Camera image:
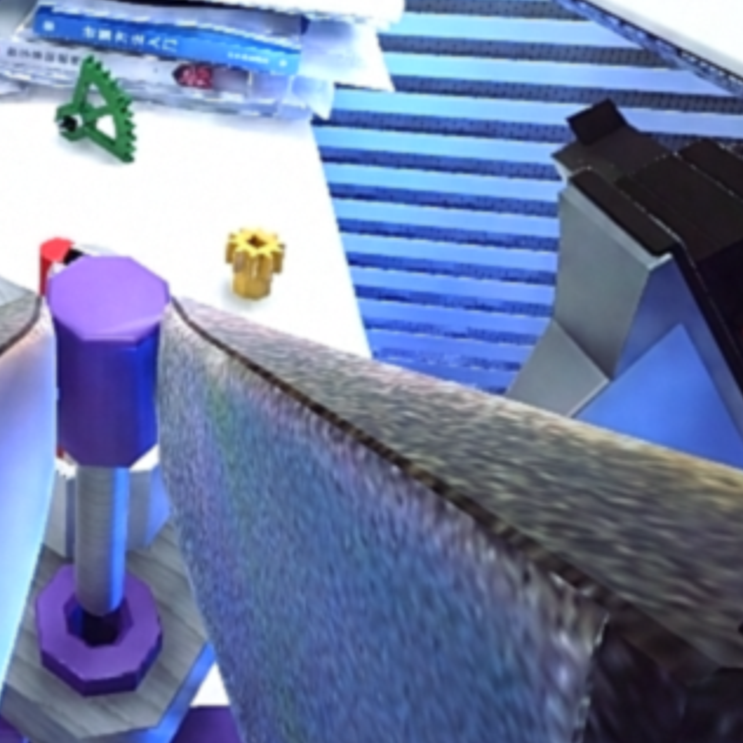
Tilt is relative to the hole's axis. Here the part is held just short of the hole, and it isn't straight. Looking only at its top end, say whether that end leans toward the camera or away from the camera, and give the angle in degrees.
Toward the camera, 8°

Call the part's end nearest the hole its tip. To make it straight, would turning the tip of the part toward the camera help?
Yes

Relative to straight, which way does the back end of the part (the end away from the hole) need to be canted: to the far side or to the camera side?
Far side
